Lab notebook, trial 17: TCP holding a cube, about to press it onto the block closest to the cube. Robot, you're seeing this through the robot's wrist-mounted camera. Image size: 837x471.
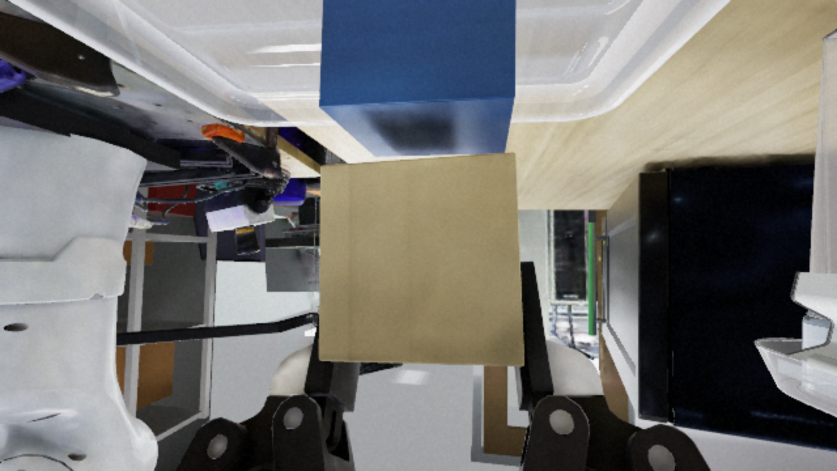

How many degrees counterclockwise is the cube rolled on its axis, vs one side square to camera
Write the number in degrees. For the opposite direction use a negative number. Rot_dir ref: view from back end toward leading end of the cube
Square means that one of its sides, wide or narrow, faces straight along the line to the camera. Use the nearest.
+8
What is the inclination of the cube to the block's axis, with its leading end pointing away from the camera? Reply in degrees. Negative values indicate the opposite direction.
+3
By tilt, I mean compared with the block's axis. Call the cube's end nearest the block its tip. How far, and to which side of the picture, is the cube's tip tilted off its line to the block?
2° to the left
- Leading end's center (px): (428, 181)
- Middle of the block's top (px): (427, 134)
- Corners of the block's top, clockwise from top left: (316, 107), (516, 96), (505, 154), (374, 157)
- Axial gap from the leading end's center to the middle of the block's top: 15.9 mm
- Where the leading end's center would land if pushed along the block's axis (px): (429, 133)
